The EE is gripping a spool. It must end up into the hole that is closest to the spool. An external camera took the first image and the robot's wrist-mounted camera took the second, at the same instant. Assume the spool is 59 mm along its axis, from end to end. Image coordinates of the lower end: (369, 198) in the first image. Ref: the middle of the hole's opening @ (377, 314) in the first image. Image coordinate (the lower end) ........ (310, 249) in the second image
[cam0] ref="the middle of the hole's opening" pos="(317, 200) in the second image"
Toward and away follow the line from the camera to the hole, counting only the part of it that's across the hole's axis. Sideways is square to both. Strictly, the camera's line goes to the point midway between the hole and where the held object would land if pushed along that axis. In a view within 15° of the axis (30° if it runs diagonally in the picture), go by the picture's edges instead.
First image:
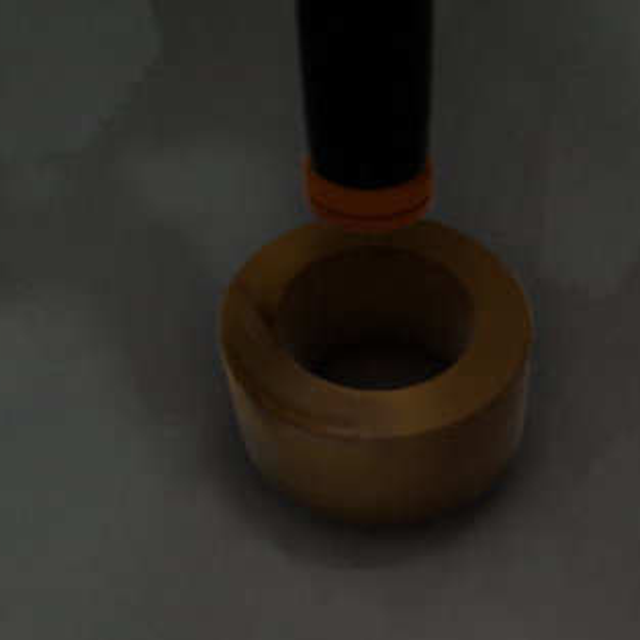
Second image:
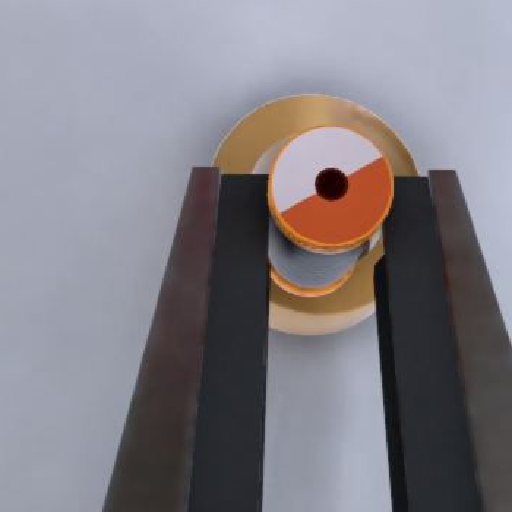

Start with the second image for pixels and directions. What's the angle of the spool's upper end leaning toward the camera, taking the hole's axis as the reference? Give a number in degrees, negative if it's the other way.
6
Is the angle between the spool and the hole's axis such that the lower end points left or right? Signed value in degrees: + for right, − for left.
1
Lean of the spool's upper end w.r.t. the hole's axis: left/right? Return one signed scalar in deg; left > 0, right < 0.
1
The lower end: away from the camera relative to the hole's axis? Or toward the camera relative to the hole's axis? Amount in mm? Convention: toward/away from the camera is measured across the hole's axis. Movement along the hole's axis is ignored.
Toward, 12.4 mm
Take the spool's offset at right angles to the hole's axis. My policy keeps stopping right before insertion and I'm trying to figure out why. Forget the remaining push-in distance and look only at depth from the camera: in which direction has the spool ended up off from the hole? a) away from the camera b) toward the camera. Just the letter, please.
b
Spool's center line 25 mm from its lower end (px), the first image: (365, 22)
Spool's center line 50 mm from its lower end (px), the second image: (327, 196)
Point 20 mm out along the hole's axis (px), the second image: (329, 169)
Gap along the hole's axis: 10.2 mm
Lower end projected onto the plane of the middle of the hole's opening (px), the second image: (304, 262)
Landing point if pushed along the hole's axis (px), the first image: (373, 253)
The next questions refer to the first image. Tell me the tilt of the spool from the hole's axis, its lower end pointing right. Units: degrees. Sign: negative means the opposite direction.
-2
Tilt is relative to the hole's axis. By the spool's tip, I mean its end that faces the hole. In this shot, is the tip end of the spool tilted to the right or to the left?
It's tilted to the left.
